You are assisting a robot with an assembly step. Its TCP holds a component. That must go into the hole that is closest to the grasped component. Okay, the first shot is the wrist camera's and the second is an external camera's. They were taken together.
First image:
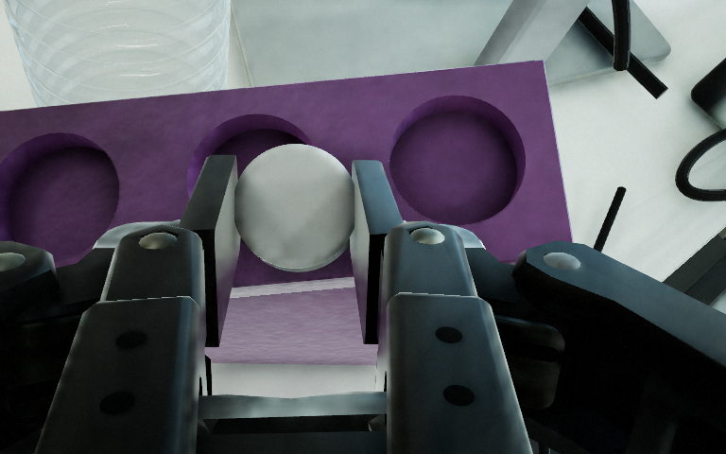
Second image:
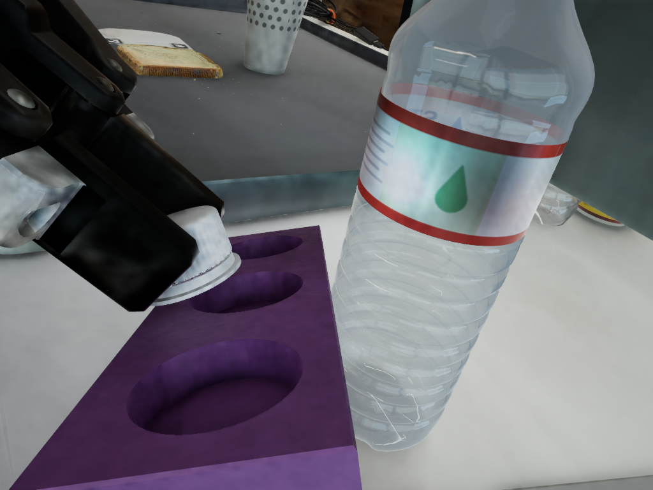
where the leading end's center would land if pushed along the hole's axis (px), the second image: (198, 310)
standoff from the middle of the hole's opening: 8 mm
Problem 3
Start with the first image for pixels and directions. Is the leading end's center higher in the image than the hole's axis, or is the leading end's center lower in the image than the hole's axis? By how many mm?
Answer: lower, 11 mm
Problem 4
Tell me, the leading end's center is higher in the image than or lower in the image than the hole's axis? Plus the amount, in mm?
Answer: lower, 11 mm
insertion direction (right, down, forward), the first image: [0.03, 0.21, 0.98]
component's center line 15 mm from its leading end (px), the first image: (295, 205)
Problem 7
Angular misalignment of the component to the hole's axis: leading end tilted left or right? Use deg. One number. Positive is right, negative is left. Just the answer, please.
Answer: -5
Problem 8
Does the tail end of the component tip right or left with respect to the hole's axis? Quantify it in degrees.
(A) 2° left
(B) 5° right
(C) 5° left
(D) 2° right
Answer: B
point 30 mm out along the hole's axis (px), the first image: (223, 133)
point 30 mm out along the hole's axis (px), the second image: (228, 187)
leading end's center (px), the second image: (192, 280)
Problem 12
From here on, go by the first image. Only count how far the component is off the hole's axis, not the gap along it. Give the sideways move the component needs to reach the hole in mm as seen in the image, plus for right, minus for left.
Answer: -12 mm
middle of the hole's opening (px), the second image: (246, 289)
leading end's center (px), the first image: (298, 211)
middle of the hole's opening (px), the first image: (254, 177)
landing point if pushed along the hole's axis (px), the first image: (303, 220)
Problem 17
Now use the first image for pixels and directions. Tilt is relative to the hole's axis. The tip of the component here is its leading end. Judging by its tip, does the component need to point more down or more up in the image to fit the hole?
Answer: down
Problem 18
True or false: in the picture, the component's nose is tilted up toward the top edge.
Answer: True
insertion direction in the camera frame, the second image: [0.12, 0.96, 0.25]
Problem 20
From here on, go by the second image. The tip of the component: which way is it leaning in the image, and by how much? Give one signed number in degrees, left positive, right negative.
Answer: -11°
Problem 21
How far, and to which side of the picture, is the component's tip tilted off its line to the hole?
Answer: 11° to the right
